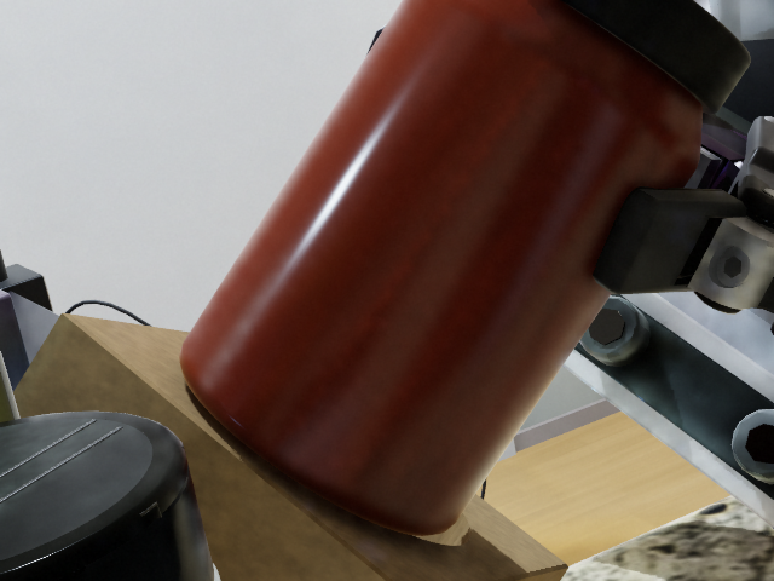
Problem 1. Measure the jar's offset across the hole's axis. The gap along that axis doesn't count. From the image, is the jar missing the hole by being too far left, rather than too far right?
Yes
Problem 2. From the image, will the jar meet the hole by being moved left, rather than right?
No
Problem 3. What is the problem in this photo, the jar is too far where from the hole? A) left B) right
A
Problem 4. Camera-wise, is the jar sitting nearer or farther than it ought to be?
nearer
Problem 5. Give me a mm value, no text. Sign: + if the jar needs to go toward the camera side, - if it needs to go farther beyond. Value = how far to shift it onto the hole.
-15.3
